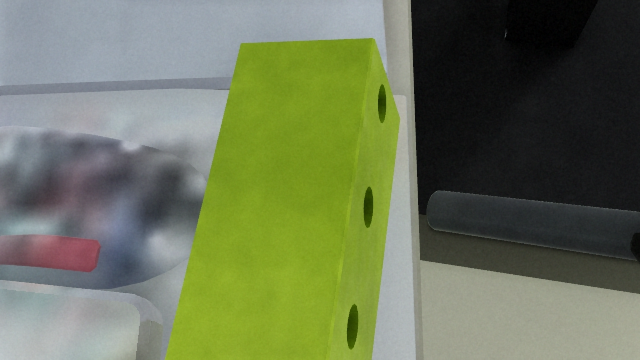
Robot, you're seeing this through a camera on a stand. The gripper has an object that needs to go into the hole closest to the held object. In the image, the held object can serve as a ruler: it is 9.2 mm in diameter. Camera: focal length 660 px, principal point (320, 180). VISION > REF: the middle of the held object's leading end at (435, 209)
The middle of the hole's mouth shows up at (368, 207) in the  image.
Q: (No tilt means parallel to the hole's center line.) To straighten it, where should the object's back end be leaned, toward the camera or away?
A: It should be leaned away from the camera.

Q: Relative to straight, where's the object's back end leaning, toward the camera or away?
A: It's leaning toward the camera.

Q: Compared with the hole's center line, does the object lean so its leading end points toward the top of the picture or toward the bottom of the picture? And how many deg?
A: up, 4°

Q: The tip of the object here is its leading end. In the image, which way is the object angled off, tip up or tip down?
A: Tip up

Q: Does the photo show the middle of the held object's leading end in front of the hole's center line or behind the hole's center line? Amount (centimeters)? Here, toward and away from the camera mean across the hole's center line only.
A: 0.0 cm
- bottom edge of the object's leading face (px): (433, 229)
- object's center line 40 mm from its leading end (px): (619, 233)
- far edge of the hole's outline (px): (373, 207)
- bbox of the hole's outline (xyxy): [363, 186, 373, 228]
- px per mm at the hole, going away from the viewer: 1.0
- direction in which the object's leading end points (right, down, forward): [-0.75, -0.08, 0.65]
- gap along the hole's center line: 1.6 cm
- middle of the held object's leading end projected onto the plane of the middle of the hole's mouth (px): (368, 207)
